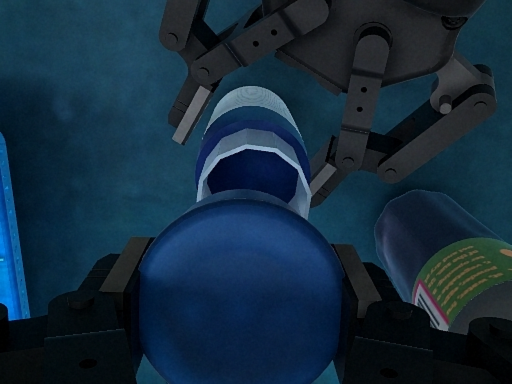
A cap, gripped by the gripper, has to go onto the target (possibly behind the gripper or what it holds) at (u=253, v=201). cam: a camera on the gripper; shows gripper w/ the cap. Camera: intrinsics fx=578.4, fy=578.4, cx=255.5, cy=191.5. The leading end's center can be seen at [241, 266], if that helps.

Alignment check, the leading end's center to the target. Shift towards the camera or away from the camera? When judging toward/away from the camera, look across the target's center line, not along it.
Towards
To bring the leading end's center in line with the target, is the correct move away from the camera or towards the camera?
Towards
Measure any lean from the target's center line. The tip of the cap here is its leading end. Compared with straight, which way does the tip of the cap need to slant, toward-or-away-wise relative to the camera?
Toward the camera
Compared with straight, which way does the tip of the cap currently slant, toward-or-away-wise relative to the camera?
Away from the camera
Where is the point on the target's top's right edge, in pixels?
[311, 201]
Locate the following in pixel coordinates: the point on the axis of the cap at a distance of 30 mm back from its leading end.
[240, 299]
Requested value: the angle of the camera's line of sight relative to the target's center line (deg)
16 degrees
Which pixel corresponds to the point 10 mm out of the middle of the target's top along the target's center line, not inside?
[253, 210]
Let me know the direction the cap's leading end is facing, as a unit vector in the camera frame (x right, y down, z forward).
[-0.02, -0.13, 0.99]
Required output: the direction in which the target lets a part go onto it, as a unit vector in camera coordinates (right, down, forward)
[-0.01, -0.26, 0.97]
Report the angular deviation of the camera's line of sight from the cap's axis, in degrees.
15 degrees
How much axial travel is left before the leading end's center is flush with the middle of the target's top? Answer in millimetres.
34 mm
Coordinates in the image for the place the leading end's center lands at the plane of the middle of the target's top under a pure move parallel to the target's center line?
[242, 229]
